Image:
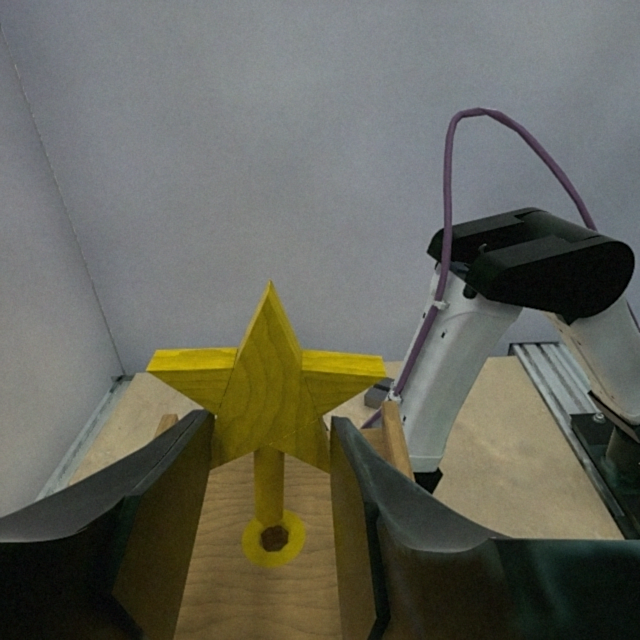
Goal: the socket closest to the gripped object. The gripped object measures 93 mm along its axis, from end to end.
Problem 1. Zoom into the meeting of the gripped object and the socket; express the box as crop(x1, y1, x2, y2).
crop(150, 450, 310, 610)
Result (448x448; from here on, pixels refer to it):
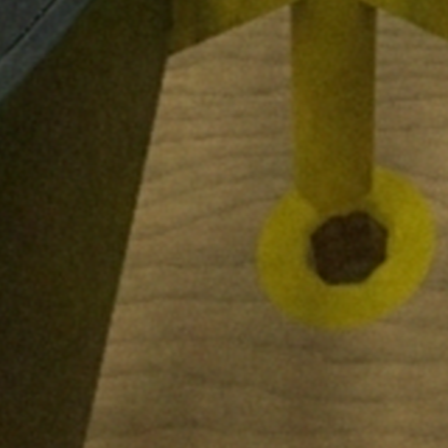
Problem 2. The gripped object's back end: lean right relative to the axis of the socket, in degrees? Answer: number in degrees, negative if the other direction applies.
7
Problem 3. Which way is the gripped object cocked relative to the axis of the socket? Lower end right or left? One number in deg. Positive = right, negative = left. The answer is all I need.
-7
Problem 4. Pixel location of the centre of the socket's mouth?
[346, 242]
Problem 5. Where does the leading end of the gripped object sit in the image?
[334, 190]
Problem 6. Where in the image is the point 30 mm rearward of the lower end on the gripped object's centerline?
[334, 21]
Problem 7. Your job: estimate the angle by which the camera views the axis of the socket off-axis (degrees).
35°
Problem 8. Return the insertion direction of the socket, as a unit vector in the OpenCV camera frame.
[0.07, 0.86, 0.51]
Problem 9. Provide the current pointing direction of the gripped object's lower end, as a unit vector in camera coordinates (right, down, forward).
[-0.05, 0.88, 0.48]
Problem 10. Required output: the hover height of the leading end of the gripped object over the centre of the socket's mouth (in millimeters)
11.1 mm
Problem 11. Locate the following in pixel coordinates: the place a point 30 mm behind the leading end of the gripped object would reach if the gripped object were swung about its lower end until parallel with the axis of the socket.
[302, 28]
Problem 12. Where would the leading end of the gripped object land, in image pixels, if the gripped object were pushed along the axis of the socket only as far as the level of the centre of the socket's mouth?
[345, 243]
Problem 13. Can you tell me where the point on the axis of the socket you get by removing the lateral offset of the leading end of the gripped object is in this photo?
[335, 189]
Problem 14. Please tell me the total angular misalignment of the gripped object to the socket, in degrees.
7°
